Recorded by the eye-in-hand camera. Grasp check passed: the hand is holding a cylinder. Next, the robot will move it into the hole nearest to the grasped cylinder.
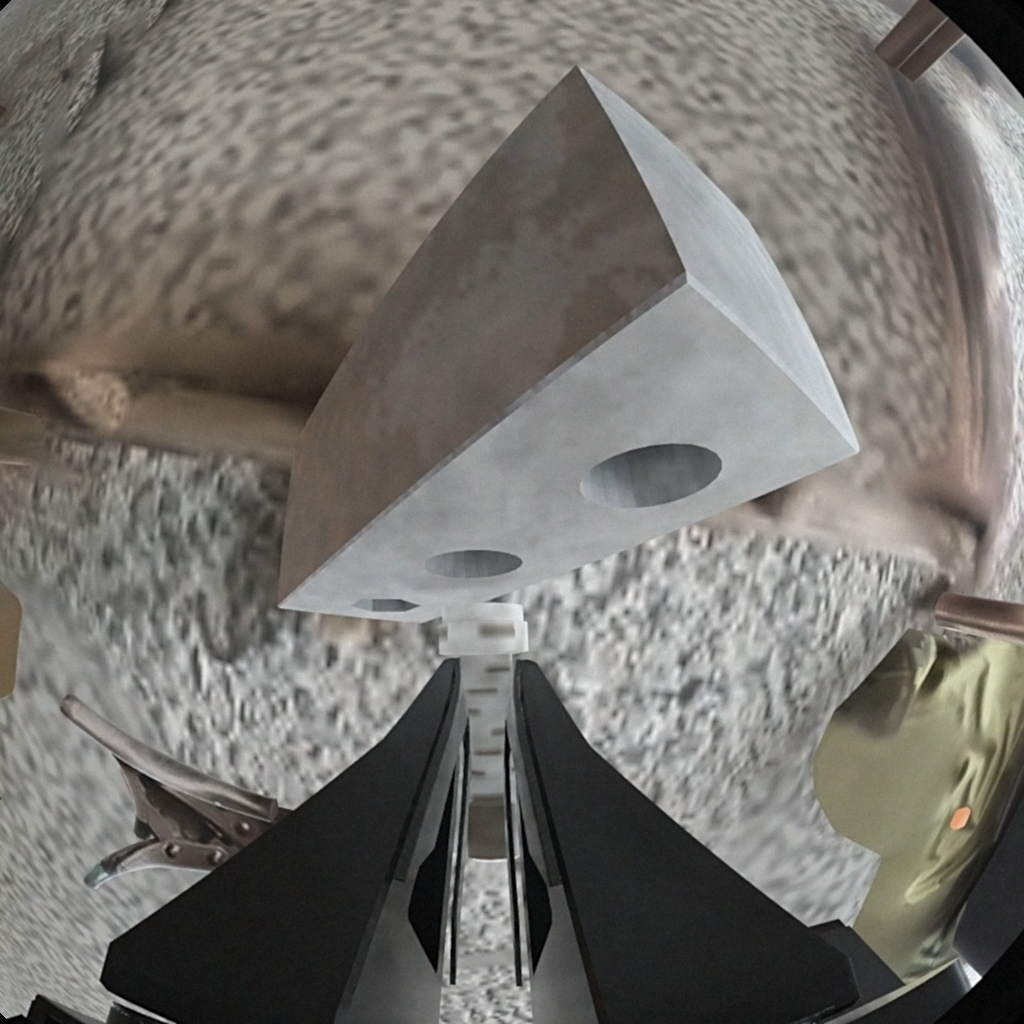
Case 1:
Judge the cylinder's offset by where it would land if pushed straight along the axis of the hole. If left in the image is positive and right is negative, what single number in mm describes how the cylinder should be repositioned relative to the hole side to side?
+1.6 mm
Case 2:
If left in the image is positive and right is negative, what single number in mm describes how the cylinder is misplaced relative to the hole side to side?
-1.6 mm
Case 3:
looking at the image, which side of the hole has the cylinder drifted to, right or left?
right
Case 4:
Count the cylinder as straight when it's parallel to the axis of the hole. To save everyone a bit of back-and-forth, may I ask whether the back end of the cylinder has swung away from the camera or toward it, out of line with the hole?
Away
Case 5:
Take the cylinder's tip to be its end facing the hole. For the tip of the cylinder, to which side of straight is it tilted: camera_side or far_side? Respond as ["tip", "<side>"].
["tip", "camera_side"]
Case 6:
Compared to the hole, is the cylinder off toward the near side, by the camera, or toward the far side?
Toward the far side, 6.6 mm.
